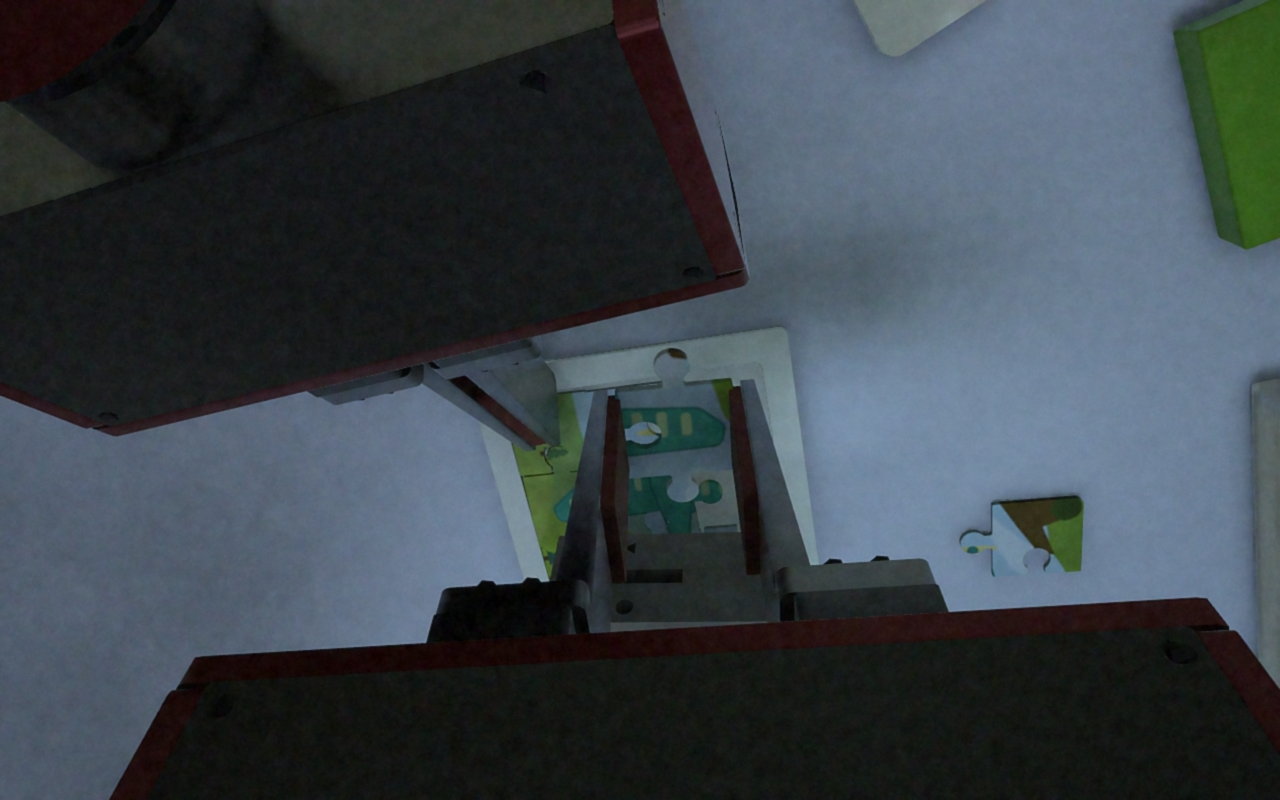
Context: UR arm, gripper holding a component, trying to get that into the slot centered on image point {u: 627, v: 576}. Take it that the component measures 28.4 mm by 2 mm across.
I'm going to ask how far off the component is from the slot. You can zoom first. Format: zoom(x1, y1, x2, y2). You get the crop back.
zoom(480, 290, 830, 640)
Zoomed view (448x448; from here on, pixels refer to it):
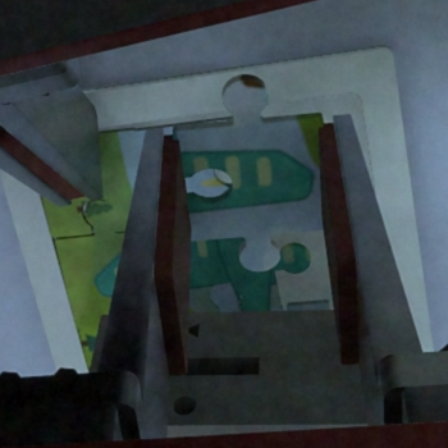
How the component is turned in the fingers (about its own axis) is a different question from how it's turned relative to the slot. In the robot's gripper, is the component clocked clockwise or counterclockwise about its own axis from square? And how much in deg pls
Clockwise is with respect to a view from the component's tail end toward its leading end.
1° counterclockwise
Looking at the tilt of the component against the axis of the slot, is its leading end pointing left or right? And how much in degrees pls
1° left
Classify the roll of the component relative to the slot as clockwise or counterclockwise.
Counterclockwise
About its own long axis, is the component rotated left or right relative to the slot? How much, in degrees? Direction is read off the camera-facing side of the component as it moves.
6° right
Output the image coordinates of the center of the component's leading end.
[260, 268]
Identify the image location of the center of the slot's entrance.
[189, 366]
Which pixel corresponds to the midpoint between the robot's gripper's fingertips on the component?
[252, 177]
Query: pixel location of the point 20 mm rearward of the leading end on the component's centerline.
[254, 196]
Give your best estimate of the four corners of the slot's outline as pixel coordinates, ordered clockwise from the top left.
[121, 359], [259, 357], [258, 374], [118, 376]
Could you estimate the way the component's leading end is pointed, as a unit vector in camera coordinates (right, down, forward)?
[0.10, 0.78, 0.62]
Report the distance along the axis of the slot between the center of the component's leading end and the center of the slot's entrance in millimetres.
26 mm
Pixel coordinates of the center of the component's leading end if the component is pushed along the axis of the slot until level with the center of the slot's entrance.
[271, 351]
